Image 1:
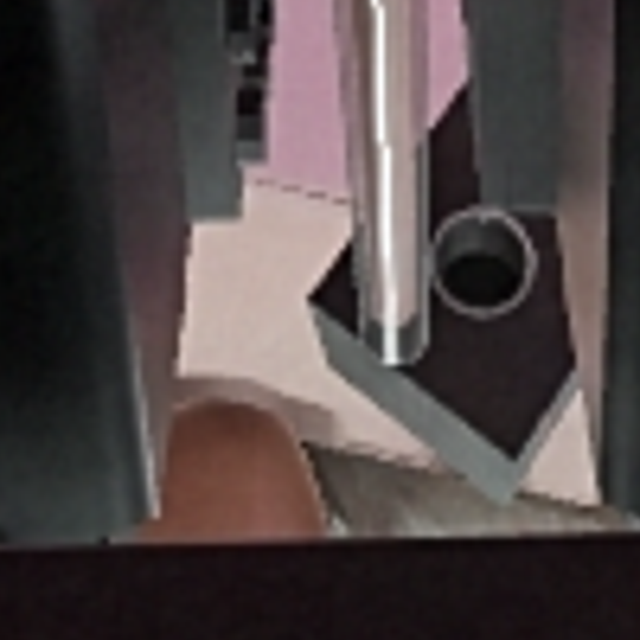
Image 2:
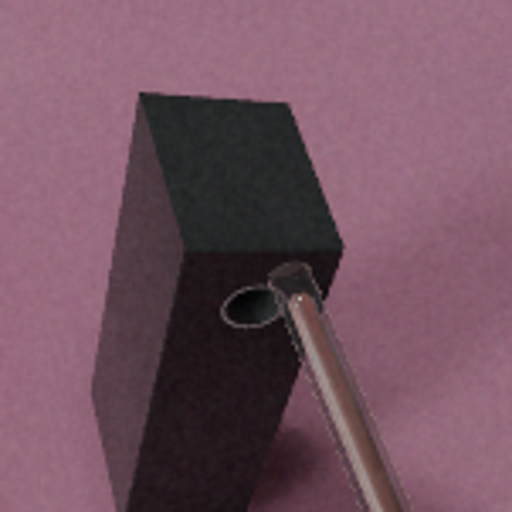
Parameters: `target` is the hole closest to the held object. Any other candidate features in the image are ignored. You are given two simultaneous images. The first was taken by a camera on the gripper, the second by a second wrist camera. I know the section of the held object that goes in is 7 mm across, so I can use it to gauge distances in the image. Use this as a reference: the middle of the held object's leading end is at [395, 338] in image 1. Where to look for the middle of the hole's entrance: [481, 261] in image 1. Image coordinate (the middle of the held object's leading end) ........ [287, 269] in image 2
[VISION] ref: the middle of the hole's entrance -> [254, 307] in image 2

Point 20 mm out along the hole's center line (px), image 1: [484, 208]
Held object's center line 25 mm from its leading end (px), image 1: [388, 196]
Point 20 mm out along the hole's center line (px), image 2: [284, 400]
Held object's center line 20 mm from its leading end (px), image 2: [332, 378]
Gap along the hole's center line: 2.3 mm
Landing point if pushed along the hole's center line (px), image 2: [283, 259]
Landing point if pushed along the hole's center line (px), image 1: [395, 343]

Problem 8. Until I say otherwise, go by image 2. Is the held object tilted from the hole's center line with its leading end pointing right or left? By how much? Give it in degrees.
4 degrees left

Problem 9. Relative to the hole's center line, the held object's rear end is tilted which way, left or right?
Right

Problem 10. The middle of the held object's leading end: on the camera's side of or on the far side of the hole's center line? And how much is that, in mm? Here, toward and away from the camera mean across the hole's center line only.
10.0 mm to the camera's side

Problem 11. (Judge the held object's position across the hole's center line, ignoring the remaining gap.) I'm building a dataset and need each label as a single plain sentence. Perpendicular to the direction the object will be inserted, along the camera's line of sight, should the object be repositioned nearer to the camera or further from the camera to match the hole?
It should be repositioned further from the camera.

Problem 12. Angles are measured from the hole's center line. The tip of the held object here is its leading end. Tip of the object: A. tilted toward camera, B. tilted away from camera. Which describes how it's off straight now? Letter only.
A

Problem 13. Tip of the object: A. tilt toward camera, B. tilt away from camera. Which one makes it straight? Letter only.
B
